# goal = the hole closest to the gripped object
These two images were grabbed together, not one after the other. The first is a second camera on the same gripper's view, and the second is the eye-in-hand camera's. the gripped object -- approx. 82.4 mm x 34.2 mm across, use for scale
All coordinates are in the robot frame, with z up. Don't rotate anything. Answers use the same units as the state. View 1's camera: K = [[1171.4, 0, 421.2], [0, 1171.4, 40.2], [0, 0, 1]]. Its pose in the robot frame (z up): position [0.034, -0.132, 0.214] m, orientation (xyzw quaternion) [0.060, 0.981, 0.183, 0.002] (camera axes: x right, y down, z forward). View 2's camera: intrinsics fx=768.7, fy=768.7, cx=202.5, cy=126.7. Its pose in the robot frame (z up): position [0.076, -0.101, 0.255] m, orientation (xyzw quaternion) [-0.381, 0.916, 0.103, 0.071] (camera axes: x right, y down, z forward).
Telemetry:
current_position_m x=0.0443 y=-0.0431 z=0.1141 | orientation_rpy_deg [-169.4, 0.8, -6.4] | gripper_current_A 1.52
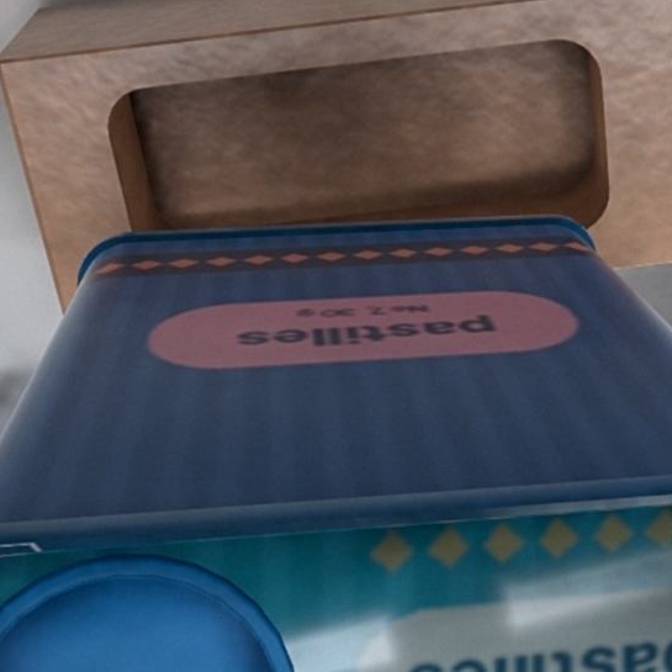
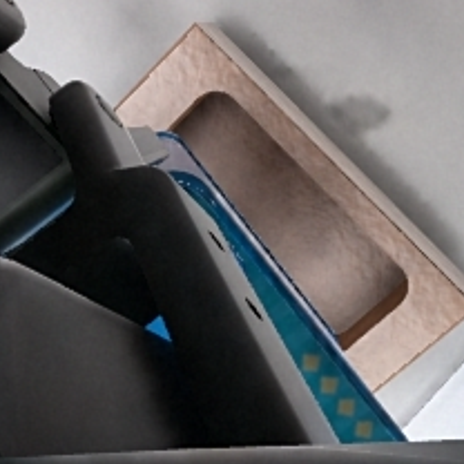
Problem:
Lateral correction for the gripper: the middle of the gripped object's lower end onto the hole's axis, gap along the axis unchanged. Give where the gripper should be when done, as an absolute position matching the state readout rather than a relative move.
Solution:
x=0.0401 y=-0.0582 z=0.1141
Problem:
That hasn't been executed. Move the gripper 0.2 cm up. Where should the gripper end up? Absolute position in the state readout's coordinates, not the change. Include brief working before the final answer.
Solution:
Now at x=0.0443 y=-0.0431 z=0.1141
Move by x=0.0000 y=0.0000 z=0.0020
x: 0.0443 + 0.0000 = 0.0443
y: -0.0431 + 0.0000 = -0.0431
z: 0.1141 + 0.0020 = 0.1161
Final answer: x=0.0443 y=-0.0431 z=0.1161
